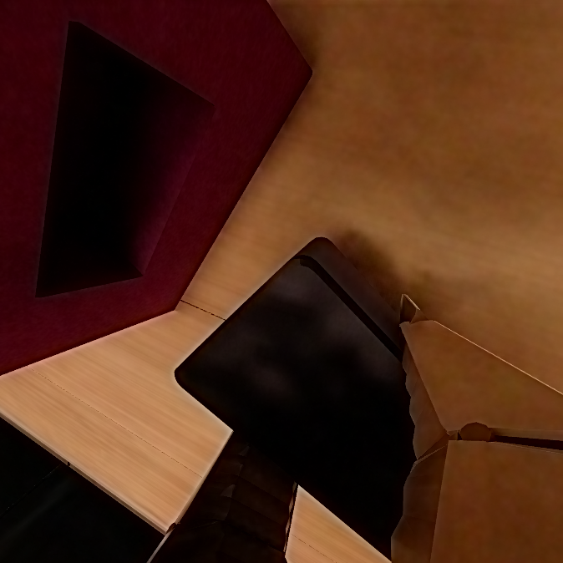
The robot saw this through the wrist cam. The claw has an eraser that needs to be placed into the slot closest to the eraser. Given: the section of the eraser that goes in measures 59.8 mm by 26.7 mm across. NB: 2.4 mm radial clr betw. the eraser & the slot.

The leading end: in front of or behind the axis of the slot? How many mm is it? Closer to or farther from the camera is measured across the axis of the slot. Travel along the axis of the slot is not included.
5 mm behind
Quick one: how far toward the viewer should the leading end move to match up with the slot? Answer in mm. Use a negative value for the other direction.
5
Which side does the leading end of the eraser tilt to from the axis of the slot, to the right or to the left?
left
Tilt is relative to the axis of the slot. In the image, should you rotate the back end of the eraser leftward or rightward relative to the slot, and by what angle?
Leftward, 2.9°
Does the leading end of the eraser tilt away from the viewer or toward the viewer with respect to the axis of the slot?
toward
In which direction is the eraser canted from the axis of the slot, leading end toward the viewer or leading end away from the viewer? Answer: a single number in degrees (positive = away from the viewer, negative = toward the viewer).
-11.8
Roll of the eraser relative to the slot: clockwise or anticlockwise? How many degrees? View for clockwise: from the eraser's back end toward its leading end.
0.6° clockwise
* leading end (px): (241, 305)
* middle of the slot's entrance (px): (122, 205)
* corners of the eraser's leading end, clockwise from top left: (168, 375), (292, 253), (318, 230), (216, 330)
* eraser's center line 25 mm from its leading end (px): (300, 361)
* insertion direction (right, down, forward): [-0.69, -0.73, -0.02]
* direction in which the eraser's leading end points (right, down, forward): [-0.68, -0.70, -0.23]
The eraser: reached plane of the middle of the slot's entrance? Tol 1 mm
no
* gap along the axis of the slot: 39 mm
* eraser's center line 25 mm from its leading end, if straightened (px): (300, 366)
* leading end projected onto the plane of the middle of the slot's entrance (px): (147, 206)
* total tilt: 12.1°
